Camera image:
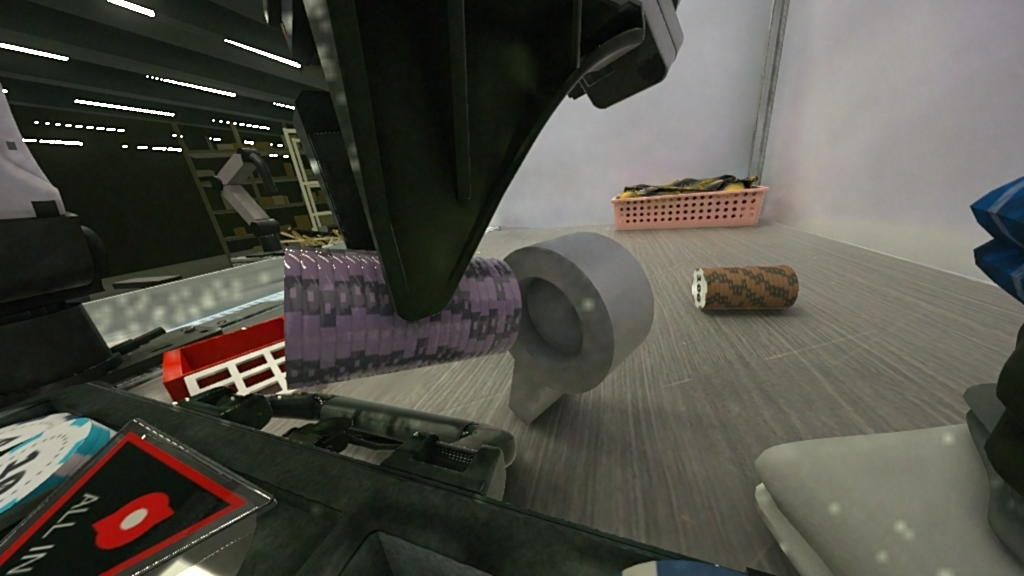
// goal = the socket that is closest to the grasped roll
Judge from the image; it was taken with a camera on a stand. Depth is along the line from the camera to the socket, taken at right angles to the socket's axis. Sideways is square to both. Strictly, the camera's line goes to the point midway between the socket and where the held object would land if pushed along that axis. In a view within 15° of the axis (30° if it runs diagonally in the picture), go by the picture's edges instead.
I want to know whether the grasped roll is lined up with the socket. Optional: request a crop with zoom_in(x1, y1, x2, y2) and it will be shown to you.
zoom_in(140, 0, 680, 540)
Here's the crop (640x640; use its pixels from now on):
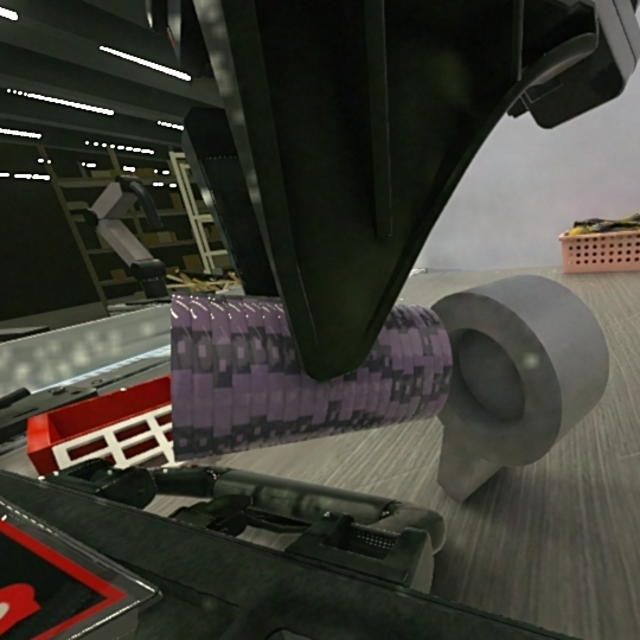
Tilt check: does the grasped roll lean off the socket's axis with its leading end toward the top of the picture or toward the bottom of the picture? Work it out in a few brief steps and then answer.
Leading end at (418,362)
50 mm back along its center line: (254,372)
If it were straight, that would be at (268,428)
The difference has a component of 57.9 px toward the top of the picture
At about 3.86 px/mm, that's 57.9 / 3.86 = 15.0 mm
Its tail end leans asin(15.0 / 50) = 17° that way, so its leading end points toward the bottom of the picture
Answer: Down
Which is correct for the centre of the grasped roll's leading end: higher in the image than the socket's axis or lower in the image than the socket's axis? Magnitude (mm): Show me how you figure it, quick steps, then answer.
Leading end at (418,362), socket at (475,383)
Gap along the axis ≈ 20.4 mm
Pushed straight in, it lands at (458,344)
Its miss has a component of 42.0 px toward the top of the picture
Scale that way ≈ 2.65 px/mm
Offset = 42.0 / 2.65 = 15.8 mm
Answer: Higher, 15.8 mm
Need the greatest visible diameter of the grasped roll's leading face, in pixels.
115 px
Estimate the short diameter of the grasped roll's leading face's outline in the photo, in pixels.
61 px
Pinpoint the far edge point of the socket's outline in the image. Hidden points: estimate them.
(444,396)
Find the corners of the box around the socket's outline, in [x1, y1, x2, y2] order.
[435, 327, 524, 436]
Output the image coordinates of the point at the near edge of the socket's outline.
(515,366)
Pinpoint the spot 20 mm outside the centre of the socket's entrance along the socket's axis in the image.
(437,404)
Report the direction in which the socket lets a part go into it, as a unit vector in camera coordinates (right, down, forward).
[0.71, -0.29, 0.64]
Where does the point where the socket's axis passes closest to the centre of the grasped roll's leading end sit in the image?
(436,405)
